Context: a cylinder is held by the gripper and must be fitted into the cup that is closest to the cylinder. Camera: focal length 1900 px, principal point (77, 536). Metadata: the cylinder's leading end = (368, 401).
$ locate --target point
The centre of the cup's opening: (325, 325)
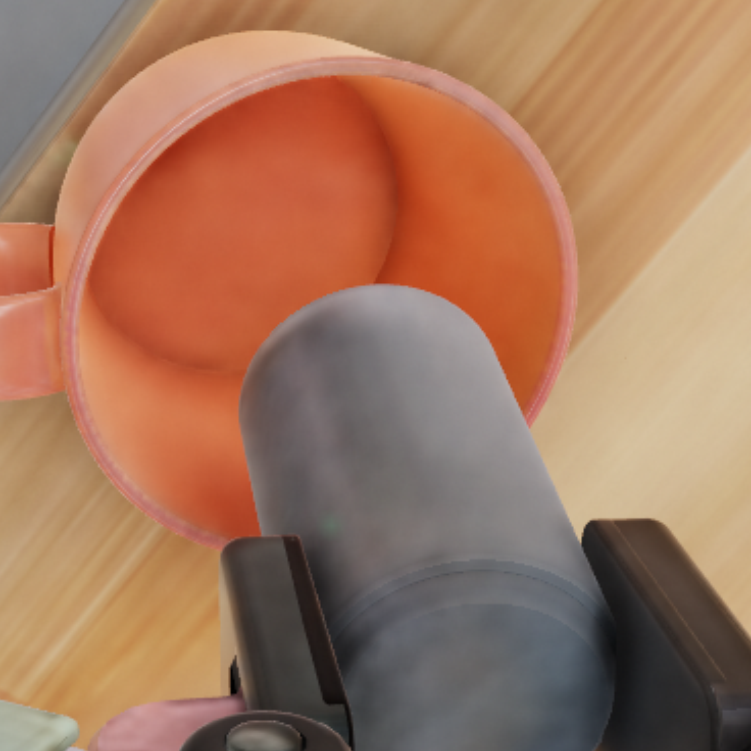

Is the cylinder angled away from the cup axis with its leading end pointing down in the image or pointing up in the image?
up

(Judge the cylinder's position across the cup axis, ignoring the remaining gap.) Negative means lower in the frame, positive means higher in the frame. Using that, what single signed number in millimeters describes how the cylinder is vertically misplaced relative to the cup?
-6 mm

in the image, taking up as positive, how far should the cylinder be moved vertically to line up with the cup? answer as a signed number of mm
+6 mm

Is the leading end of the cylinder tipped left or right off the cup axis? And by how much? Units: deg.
right, 8.4 deg

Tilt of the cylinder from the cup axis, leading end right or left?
right

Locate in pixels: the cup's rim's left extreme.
(78, 341)

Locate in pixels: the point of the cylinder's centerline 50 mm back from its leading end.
(458, 680)

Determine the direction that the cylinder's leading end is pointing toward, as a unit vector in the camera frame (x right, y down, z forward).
[-0.02, -0.53, 0.84]

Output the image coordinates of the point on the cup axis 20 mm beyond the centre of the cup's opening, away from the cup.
(382, 396)

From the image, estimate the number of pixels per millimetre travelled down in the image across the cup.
8.6

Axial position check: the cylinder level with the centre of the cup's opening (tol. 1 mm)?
no

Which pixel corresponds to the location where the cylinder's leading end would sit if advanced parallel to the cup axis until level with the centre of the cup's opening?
(348, 375)

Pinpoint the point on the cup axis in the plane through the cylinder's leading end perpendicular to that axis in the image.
(345, 350)
